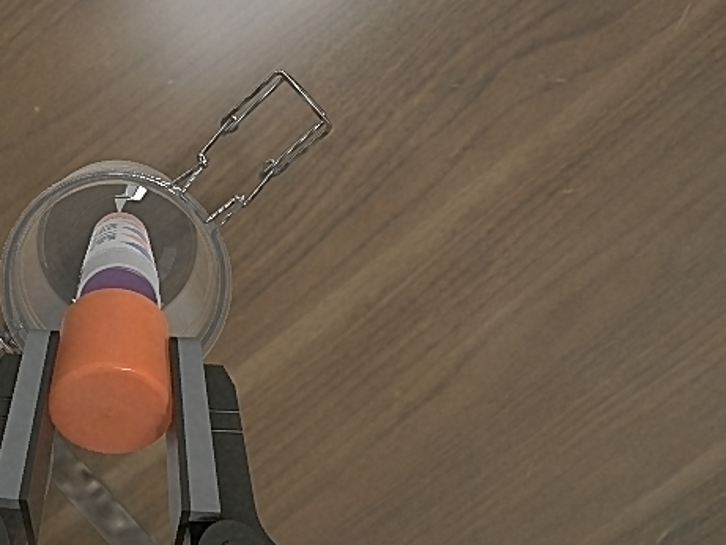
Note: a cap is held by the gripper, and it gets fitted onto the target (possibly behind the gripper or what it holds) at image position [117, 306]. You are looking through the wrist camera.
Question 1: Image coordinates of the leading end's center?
(114, 330)

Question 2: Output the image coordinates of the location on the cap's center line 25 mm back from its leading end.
(109, 415)

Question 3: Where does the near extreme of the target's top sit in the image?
(119, 263)

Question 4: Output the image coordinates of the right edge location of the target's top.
(161, 308)

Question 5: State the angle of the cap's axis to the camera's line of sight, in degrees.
43 degrees

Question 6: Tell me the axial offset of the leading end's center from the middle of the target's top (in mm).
18.9 mm

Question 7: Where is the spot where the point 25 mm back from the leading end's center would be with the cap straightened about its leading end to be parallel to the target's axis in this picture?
(112, 376)

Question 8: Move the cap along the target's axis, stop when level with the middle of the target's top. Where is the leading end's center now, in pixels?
(115, 306)

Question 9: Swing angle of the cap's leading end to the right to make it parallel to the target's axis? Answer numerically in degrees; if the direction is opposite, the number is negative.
-1

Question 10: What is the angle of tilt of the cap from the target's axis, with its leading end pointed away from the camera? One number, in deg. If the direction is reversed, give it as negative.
-22

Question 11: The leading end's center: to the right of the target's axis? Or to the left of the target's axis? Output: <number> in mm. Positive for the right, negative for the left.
-0.6
